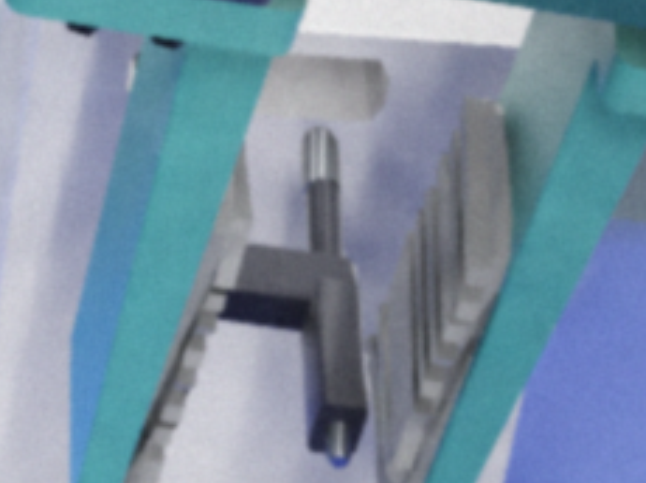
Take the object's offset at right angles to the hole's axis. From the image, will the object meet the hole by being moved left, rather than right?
No
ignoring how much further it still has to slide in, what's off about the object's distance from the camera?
it's too far
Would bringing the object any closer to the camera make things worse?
No
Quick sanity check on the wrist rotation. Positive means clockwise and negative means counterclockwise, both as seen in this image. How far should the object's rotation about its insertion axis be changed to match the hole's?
-6°
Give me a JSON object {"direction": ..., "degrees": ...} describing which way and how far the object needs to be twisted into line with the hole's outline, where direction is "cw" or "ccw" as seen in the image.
{"direction": "ccw", "degrees": 6}
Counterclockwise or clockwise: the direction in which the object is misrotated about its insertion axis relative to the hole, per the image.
clockwise
